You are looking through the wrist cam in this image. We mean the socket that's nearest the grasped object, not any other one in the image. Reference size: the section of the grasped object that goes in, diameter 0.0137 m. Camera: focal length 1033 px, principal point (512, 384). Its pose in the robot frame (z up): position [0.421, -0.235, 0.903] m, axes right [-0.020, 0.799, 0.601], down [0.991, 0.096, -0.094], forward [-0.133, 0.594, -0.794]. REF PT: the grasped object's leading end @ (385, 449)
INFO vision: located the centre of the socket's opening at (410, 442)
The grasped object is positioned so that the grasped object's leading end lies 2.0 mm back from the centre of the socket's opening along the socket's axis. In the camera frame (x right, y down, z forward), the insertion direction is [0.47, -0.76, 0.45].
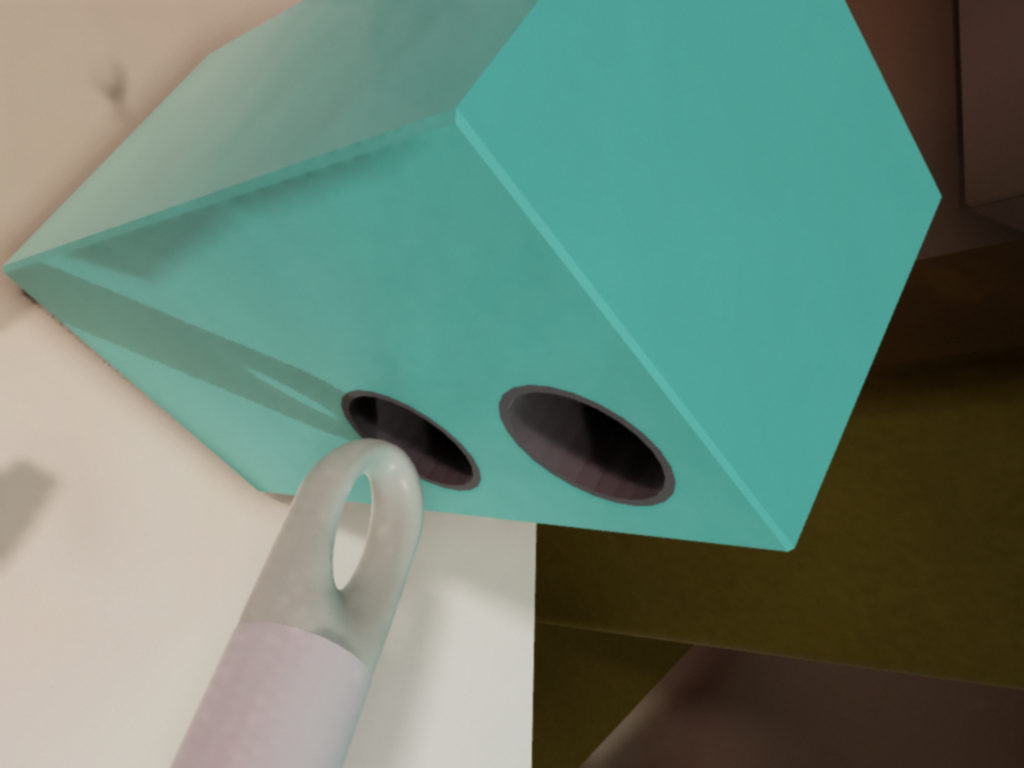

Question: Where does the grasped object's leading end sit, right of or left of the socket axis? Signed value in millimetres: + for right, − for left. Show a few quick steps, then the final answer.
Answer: Leading end at (385, 449), socket at (410, 442)
Gap along the axis ≈ 2.0 mm
Pushed straight in, it lands at (395, 435)
Its miss has a component of 16.3 px left
Scale that way ≈ 9.33 px/mm
Offset = 16.3 / 9.33 = 1.7 mm
=> -1.7
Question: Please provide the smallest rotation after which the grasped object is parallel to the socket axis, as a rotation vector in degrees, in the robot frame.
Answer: [10, 14, -4]
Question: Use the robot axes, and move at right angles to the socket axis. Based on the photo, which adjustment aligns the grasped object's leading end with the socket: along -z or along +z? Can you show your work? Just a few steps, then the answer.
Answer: Move right ≈ 1.7 mm, along [0.52, 0.75, 0.40]
Move farther from the camera ≈ -0.6 mm, along [0.23, 0.33, -0.92]
z: 1.7 × 0.4 + -0.6 × -0.92 = 1.2 mm
=> +z
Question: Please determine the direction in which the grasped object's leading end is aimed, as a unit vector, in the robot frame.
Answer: [-0.82, 0.49, -0.29]
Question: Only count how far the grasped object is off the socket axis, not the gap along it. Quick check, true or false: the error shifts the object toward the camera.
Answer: False
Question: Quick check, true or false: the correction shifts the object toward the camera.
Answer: True
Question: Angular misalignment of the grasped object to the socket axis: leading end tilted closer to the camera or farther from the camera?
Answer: Farther
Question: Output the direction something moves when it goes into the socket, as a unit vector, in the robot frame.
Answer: [-0.82, 0.57, 0.00]
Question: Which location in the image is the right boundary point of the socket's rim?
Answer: (470, 481)
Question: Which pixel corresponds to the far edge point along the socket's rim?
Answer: (396, 462)
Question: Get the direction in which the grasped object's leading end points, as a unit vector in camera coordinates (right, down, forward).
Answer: [0.23, -0.74, 0.63]
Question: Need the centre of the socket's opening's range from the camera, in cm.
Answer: 11.1 cm
